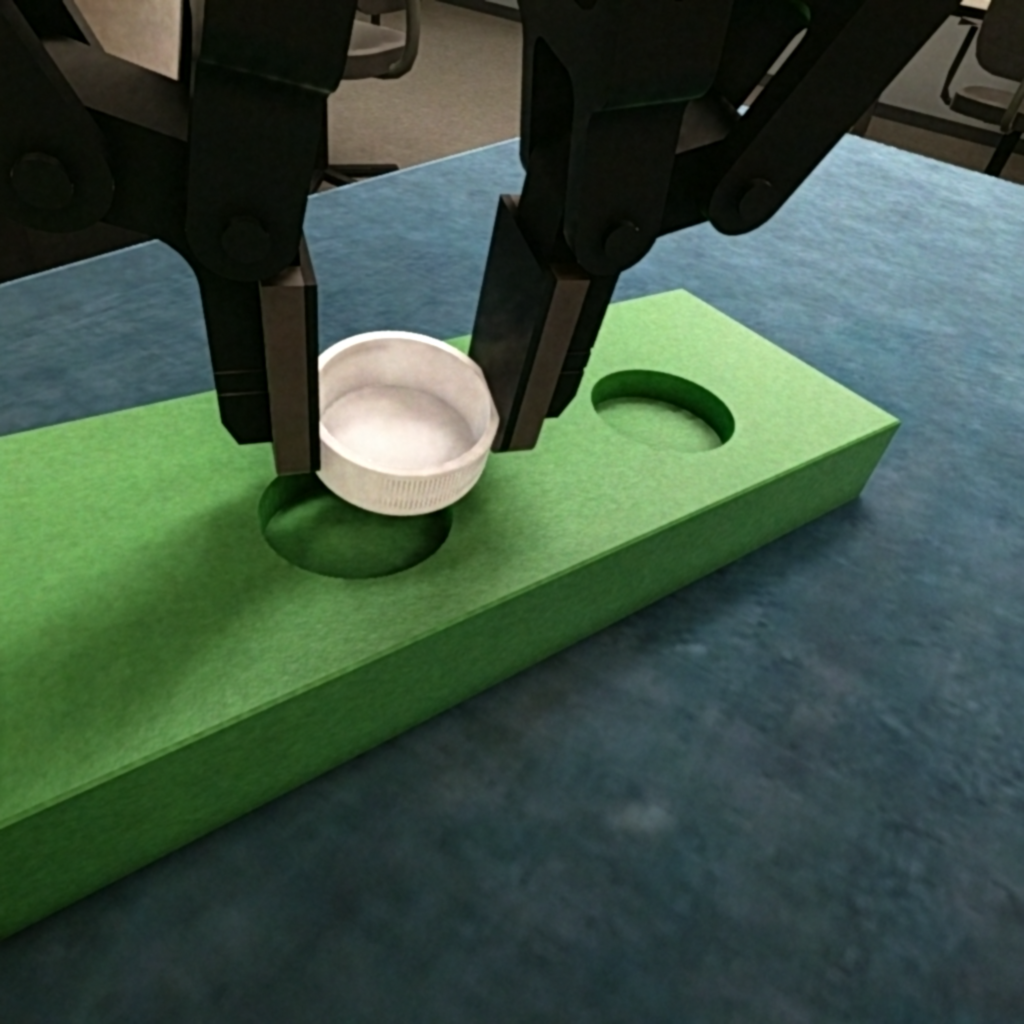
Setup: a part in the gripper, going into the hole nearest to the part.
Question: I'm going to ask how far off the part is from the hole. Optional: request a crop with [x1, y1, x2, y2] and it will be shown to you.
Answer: [170, 320, 620, 770]
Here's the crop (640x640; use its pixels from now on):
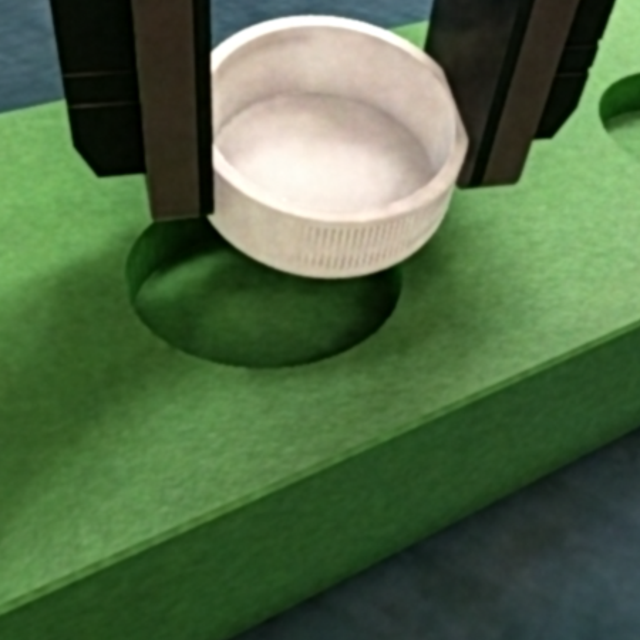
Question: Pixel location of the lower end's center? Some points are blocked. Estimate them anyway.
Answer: [322, 183]
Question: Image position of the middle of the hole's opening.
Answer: [267, 268]
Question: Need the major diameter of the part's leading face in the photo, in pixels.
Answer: 248 px
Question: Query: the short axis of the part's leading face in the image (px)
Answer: 187 px
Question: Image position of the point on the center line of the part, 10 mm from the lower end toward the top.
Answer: [330, 130]
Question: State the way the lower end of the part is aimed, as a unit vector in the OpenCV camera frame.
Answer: [-0.21, 0.57, 0.79]
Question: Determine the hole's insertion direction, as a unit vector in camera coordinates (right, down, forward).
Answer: [-0.14, 0.74, 0.65]
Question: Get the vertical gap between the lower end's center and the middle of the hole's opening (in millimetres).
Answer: 6.2 mm
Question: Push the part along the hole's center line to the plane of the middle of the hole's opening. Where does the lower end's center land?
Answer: [320, 222]
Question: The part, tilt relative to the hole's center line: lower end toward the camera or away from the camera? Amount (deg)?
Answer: Away, 13°
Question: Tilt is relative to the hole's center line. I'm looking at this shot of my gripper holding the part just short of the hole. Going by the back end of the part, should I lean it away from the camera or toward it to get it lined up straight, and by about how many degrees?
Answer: Away from the camera, 13°
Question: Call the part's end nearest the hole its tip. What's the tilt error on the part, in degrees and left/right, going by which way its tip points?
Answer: 3° left
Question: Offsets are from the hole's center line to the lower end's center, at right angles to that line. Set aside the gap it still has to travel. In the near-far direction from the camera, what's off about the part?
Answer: It's too far from the camera.
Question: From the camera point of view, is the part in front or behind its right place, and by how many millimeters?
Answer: Behind, 9.4 mm
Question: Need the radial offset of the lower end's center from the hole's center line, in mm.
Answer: 11.4 mm
